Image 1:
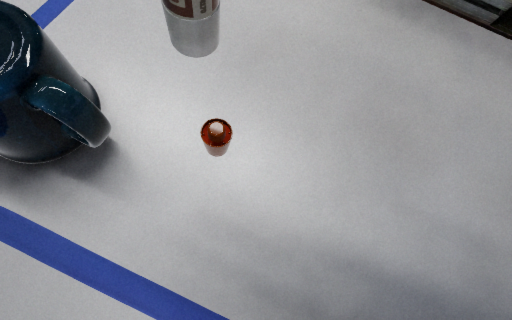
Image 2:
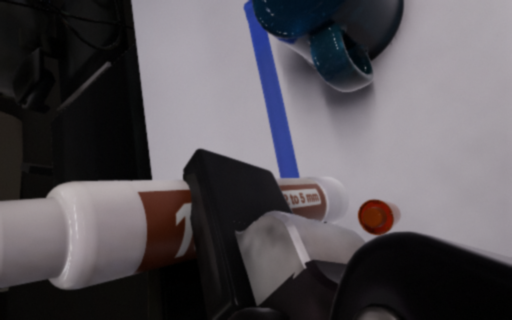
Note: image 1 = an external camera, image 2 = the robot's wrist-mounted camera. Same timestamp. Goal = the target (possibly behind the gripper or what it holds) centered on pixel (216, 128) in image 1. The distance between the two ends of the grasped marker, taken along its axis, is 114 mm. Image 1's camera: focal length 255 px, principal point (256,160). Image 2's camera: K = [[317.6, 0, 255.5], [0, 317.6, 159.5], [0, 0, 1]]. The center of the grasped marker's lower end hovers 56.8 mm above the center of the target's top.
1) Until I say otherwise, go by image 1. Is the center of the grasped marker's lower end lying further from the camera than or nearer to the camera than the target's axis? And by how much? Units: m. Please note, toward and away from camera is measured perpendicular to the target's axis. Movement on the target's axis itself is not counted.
further, 0.0098 m
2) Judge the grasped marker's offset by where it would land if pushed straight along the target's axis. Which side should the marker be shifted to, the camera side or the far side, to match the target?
The camera side, 9.8 mm.
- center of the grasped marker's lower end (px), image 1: (195,37)
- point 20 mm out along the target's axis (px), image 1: (215,110)
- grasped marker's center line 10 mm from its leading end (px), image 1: (192,15)
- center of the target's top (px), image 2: (371,217)
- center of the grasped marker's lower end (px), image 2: (326,200)
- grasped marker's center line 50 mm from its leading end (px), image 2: (236,212)
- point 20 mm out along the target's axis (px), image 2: (357,221)
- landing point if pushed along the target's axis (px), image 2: (376,196)
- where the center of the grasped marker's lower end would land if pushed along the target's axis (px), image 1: (204,113)
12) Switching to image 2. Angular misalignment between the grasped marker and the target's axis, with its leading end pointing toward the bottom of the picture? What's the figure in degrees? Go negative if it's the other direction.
-1
